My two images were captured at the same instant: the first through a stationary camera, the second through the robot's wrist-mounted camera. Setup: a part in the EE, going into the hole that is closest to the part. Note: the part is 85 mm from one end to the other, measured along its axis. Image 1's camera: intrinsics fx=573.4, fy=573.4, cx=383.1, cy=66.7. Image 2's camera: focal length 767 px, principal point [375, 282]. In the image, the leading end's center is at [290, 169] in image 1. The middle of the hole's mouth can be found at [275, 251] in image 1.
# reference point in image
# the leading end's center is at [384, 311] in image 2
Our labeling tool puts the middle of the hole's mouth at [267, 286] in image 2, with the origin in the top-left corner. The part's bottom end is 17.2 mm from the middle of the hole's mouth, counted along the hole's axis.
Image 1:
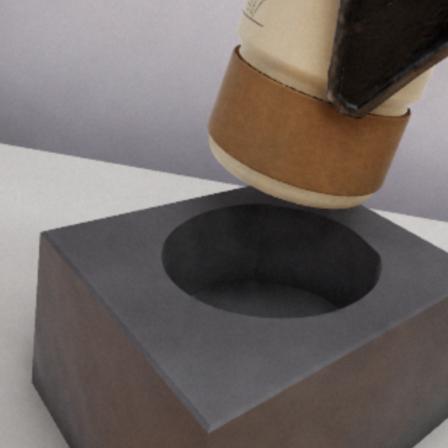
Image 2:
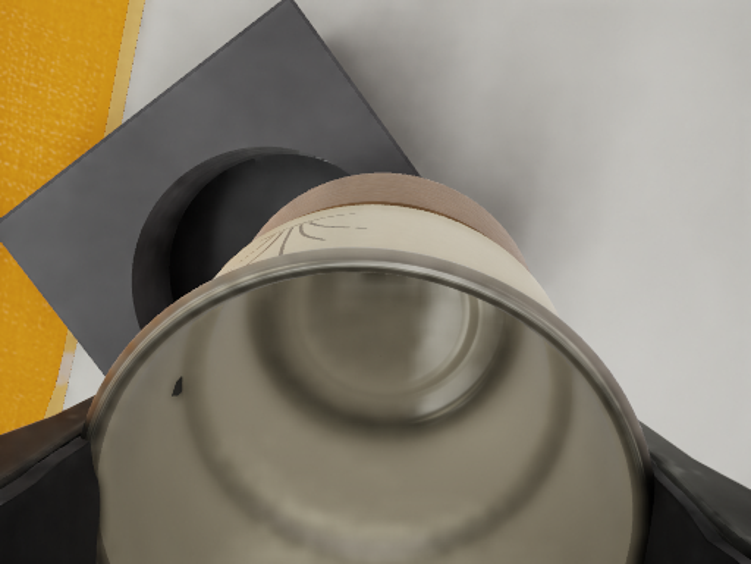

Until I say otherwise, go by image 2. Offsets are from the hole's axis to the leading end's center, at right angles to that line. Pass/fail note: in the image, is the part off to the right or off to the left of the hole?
Off to the right
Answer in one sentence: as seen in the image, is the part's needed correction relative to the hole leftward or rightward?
Its needed correction is leftward.
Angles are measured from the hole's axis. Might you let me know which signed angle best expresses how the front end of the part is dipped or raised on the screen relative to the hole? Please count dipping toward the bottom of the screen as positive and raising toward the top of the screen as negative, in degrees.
-12°
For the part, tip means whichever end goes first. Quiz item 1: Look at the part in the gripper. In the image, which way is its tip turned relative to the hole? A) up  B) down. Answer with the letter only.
A
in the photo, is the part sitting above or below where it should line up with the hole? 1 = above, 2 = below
2
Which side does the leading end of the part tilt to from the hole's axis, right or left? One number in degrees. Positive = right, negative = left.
1
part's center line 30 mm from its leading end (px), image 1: [317, 97]
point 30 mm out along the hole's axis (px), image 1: [287, 166]
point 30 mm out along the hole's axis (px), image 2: [244, 301]
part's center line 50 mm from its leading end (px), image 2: [373, 411]
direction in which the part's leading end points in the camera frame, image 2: [0.05, -0.32, 0.95]
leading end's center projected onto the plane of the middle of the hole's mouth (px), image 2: [385, 301]
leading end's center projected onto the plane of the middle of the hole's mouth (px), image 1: [284, 210]
